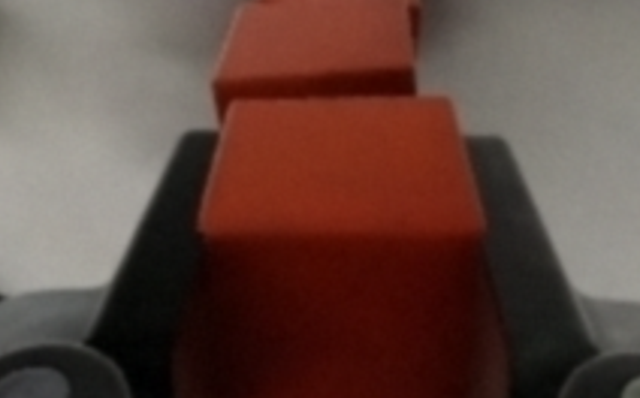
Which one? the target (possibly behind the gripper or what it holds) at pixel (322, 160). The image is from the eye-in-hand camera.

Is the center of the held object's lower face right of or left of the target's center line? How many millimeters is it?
Right, 2.9 mm

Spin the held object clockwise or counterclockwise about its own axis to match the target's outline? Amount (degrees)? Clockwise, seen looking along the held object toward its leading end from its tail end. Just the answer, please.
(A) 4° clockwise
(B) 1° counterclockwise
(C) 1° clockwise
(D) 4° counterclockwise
D

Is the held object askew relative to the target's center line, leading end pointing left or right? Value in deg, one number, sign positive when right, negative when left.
-1

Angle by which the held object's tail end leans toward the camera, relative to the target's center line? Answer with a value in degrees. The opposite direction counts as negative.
2

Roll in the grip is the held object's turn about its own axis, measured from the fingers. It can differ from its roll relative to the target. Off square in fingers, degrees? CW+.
-2°

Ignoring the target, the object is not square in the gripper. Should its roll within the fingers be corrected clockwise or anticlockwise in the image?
Clockwise

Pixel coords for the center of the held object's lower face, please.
(343, 189)

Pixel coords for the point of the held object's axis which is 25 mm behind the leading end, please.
(343, 341)

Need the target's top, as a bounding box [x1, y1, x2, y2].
[208, 65, 427, 244]

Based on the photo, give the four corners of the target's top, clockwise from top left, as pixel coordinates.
(208, 81), (416, 65), (427, 233), (240, 244)

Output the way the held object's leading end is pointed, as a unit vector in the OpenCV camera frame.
[0.03, -0.41, 0.91]

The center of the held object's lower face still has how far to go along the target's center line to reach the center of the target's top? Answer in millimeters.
7.1 mm

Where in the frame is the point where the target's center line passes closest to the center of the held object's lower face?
(319, 193)

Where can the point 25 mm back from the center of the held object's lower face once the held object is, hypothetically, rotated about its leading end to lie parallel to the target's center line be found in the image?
(337, 349)

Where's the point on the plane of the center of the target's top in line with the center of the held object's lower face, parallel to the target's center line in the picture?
(344, 156)
